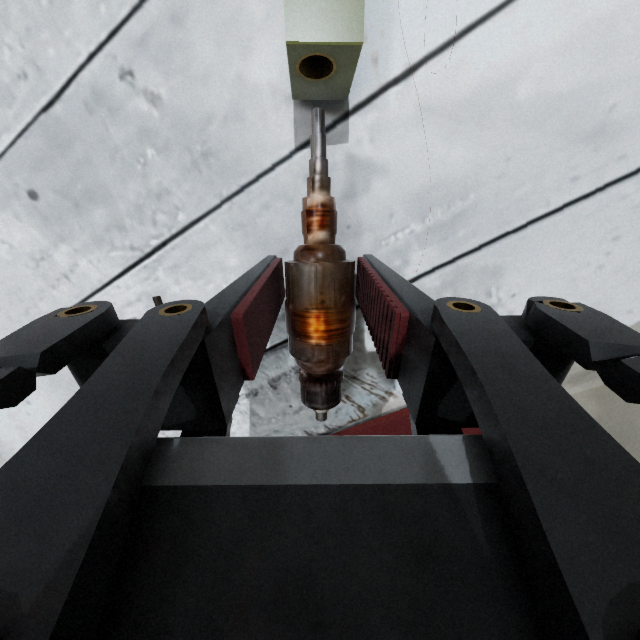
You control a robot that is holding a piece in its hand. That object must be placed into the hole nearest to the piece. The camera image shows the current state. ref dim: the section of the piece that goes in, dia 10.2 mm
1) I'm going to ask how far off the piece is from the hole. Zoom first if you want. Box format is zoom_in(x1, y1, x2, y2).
zoom_in(230, 0, 510, 280)
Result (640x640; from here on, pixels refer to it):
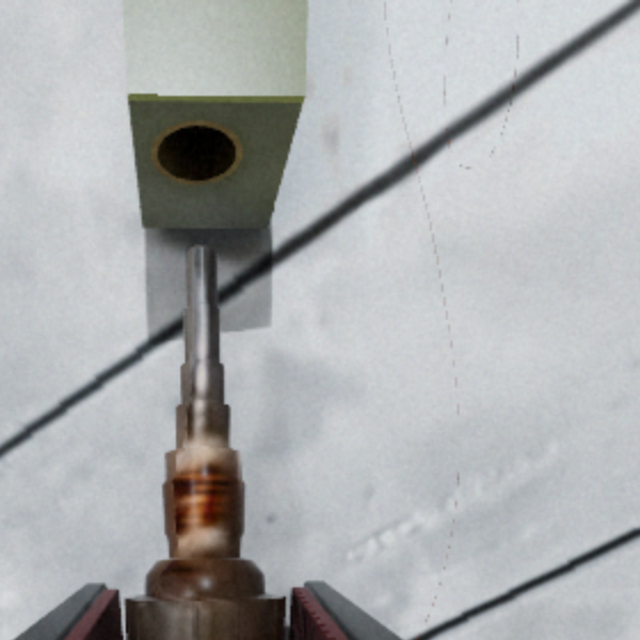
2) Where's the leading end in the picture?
(201, 251)
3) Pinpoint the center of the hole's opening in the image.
(196, 155)
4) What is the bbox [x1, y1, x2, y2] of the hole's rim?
[157, 125, 236, 180]
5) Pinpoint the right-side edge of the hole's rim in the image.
(236, 154)
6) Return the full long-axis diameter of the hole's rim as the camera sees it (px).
79
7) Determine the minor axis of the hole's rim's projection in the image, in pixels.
55
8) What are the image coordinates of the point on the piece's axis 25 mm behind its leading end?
(203, 411)
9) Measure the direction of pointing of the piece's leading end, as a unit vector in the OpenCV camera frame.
[-0.01, -0.96, -0.30]
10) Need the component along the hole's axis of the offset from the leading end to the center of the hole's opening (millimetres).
17
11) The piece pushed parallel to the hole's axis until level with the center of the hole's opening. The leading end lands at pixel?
(199, 127)
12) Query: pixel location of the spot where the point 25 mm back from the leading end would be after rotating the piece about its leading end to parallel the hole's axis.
(204, 411)
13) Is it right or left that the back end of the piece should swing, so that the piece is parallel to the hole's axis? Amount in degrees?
0°
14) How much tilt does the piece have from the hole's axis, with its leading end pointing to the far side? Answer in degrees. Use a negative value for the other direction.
1
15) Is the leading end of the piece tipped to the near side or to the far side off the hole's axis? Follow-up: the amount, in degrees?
1° to the far side
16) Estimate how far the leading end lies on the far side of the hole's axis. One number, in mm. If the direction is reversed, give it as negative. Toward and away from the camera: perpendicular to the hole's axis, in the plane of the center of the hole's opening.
-7
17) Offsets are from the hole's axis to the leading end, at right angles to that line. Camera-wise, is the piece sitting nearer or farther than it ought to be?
nearer
